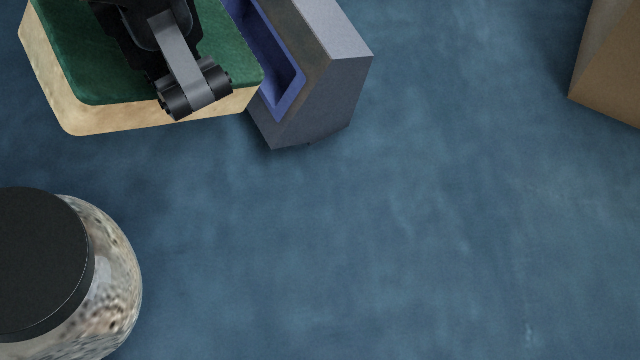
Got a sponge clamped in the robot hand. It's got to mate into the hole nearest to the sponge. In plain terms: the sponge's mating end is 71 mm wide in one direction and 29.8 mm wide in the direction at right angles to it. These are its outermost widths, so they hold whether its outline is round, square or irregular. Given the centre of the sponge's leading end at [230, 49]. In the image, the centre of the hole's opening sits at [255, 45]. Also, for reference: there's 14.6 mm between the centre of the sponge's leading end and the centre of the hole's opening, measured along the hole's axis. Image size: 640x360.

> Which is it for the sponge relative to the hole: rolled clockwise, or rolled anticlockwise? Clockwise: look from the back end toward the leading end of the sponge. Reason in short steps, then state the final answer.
Across its leading end, its midline runs from [206, 8] to [256, 92]
Matched to the hole, that would run from [205, 10] to [257, 91]
So it's rolled about 2° clockwise
So: clockwise
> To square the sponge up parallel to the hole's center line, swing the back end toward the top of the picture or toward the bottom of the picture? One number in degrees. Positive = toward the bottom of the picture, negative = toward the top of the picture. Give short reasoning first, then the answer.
Leading end at [230, 49]
50 mm back along its center line: [156, 53]
If it were straight, that would be at [154, 54]
The difference has a component of 0.8 px toward the top of the picture
At about 1.9 px/mm, that's 0.8 / 1.9 = 0.4 mm
Its back end leans asin(0.4 / 50) = 0° that way
So: 0
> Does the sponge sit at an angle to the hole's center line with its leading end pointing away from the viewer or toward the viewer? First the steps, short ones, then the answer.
Leading end at [230, 49]
50 mm back along its center line: [156, 53]
If it were straight, that would be at [154, 54]
The difference has a component of 2.2 px toward the viewer
At about 0.91 px/mm, that's 2.2 / 0.91 = 2.4 mm
Its back end leans asin(2.4 / 50) = 3° that way, so its leading end points away from the viewer
So: away
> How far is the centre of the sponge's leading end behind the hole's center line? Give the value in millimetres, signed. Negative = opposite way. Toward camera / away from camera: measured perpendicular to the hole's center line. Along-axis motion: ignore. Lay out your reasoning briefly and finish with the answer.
Leading end at [230, 49], hole at [255, 45]
Gap along the axis ≈ 14.6 mm
Pushed straight in, it lands at [250, 48]
Its miss has a component of 5.2 px away from the viewer
Scale that way ≈ 1.0 px/mm
Offset = 5.2 / 1.0 = 5.2 mm
So: 5.2
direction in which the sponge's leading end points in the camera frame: [0.71, -0.18, 0.68]
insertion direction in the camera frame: [0.74, -0.18, 0.65]
